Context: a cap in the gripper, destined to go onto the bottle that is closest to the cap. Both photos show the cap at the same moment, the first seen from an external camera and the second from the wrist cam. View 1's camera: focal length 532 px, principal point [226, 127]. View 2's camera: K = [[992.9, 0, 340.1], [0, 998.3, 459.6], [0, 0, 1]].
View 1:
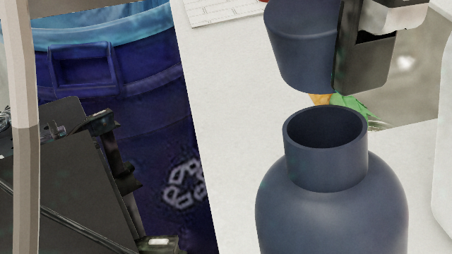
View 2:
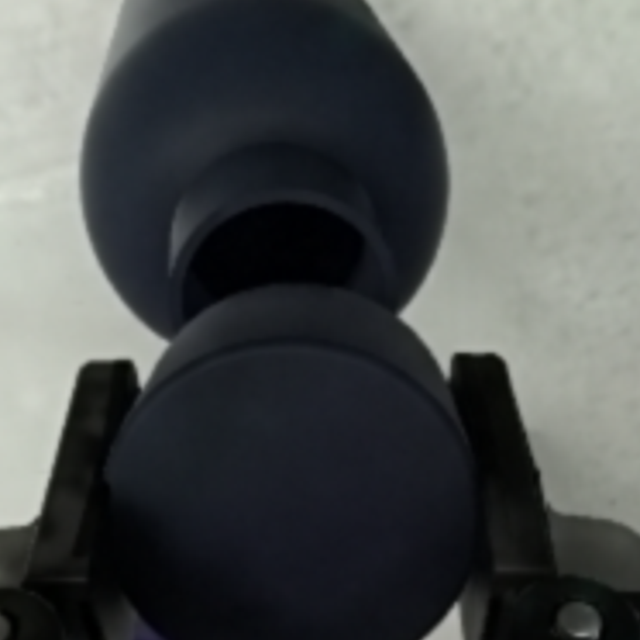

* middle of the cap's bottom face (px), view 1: [331, 59]
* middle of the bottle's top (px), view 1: [324, 126]
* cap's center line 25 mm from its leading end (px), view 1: [319, 7]
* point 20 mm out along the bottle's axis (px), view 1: [321, 86]
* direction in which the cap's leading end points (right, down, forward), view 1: [0.31, 0.68, 0.66]
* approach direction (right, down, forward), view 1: [0.15, 0.83, 0.53]
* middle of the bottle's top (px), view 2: [285, 301]
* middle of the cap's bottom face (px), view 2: [299, 436]
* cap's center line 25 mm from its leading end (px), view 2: [292, 515]
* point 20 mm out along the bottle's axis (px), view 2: [295, 364]
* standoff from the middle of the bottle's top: 30.6 mm
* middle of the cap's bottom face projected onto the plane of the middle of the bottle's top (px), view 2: [283, 330]
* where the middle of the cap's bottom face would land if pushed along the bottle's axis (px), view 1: [334, 123]

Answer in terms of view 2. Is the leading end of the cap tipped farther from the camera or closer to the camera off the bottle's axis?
farther

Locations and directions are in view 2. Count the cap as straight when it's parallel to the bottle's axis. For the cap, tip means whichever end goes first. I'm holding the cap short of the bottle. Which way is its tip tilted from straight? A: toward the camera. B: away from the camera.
B

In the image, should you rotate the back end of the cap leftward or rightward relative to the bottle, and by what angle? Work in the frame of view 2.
Rightward, 4.7°

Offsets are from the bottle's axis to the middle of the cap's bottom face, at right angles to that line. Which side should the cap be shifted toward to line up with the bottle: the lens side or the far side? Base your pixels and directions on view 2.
the lens side

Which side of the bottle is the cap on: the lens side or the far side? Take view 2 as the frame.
the far side
